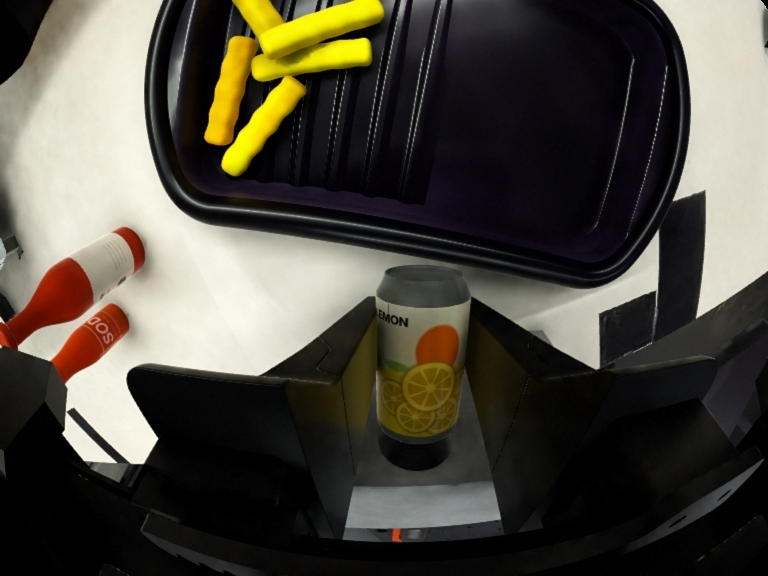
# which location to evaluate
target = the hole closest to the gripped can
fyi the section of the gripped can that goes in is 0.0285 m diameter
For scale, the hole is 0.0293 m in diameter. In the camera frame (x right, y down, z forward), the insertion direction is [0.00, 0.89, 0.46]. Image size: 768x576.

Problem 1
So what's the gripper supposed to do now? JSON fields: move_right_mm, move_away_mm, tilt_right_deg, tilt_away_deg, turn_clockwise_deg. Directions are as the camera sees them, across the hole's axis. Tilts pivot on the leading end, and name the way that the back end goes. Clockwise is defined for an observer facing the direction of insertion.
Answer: {"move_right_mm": 0.4, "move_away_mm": 1.8, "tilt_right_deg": 2, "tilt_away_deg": -12, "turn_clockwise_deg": 0}
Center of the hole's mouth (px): (415, 439)
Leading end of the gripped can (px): (417, 419)
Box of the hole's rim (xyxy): [378, 411, 452, 470]
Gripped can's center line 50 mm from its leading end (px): (423, 281)
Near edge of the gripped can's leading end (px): (413, 445)
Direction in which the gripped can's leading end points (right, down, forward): [0.00, 0.97, 0.25]
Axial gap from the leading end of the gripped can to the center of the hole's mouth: 14.5 mm
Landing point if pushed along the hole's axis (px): (414, 443)
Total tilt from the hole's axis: 13 degrees
